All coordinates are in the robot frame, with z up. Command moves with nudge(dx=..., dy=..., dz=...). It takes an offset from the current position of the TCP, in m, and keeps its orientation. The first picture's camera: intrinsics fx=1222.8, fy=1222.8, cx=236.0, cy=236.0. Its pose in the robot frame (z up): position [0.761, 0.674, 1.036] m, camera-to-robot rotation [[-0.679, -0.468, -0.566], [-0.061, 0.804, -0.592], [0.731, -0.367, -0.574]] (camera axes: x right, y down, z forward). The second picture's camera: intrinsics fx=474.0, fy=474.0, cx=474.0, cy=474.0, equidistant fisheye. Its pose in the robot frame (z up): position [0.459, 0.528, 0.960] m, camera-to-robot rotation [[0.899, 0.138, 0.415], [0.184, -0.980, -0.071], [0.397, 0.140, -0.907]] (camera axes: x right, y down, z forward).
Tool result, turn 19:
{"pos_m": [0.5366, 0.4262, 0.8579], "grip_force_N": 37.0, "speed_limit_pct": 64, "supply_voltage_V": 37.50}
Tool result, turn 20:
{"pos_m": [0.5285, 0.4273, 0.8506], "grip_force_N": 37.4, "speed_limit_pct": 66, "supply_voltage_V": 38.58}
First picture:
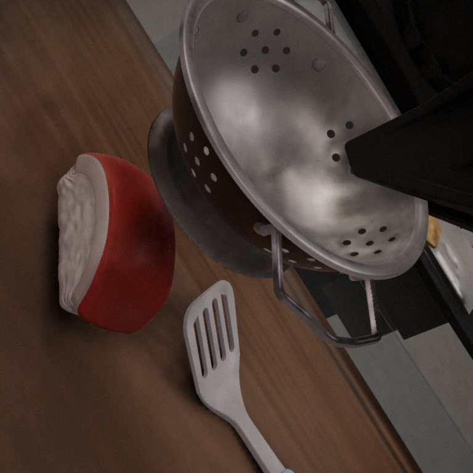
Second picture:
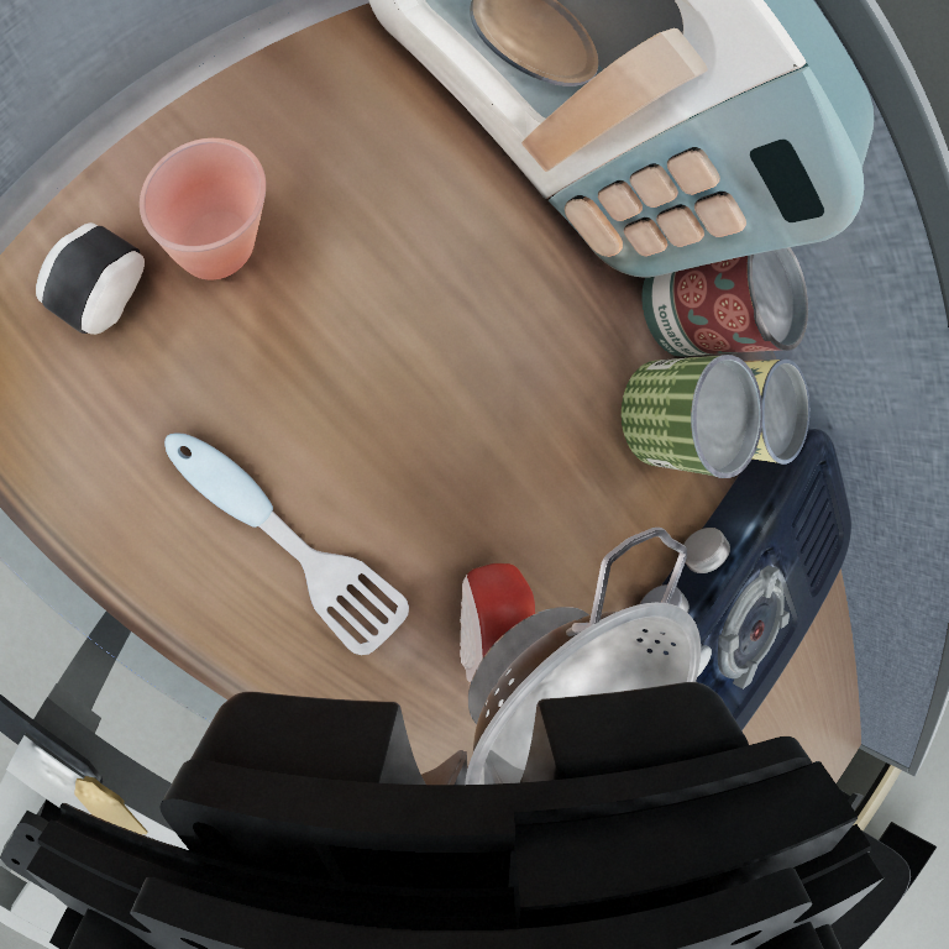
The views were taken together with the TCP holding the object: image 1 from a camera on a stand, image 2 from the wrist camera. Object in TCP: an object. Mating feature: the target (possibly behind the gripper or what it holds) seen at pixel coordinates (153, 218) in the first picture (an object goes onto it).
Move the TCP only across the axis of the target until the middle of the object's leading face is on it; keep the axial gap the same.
nudge(dx=0.0021, dy=-0.0018, dz=0.0000)
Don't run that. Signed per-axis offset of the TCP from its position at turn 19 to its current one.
[-0.0081, 0.0011, -0.0073]
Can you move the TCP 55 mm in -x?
nudge(dx=-0.0550, dy=0.0000, dz=0.0000)
